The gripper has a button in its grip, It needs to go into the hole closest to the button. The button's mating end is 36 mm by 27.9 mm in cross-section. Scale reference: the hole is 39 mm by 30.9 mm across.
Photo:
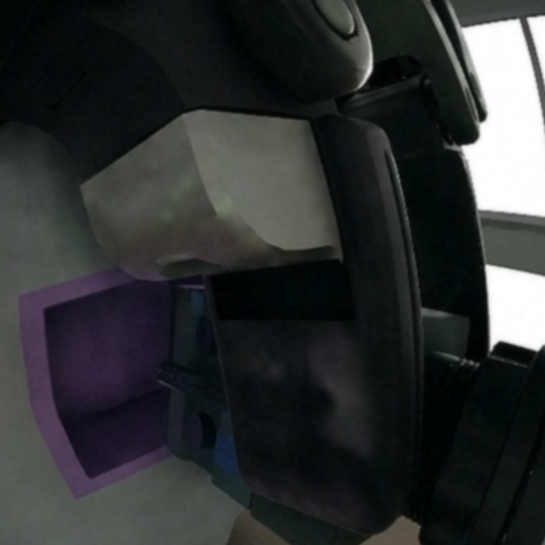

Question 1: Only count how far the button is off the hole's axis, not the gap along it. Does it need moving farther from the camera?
No.

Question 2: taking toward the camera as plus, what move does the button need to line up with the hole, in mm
+14 mm

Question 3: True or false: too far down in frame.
False

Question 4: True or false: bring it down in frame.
True

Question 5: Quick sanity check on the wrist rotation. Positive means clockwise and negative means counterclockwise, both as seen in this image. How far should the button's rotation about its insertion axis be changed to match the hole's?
-15°
